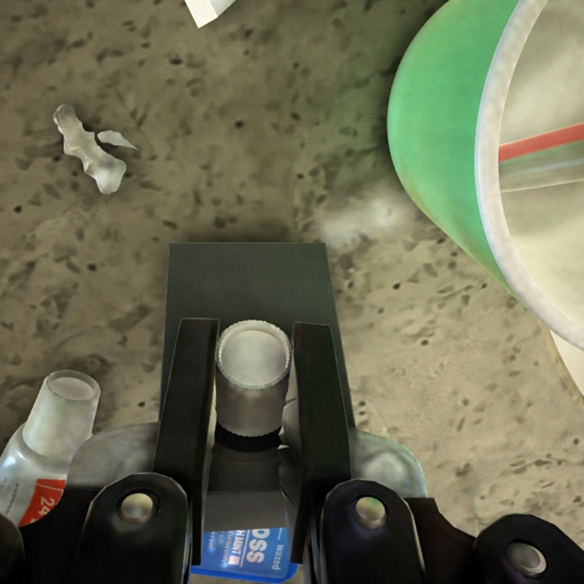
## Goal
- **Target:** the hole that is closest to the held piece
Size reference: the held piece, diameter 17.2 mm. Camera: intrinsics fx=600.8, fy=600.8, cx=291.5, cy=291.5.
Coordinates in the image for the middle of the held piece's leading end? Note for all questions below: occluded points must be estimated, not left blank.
(251, 397)
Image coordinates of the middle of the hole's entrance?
(249, 406)
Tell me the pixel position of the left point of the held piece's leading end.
(208, 394)
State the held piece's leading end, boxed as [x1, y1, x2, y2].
[207, 360, 293, 438]
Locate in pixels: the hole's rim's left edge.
(200, 403)
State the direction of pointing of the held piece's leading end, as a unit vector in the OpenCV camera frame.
[-0.09, 0.59, 0.80]
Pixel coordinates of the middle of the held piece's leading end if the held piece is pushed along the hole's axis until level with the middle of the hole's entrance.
(250, 405)
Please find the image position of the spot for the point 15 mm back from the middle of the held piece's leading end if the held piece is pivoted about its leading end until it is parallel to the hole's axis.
(254, 356)
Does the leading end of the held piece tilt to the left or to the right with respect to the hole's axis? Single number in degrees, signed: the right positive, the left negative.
0
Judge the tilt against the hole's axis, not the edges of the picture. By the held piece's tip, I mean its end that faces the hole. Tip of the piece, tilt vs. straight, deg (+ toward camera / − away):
-3°
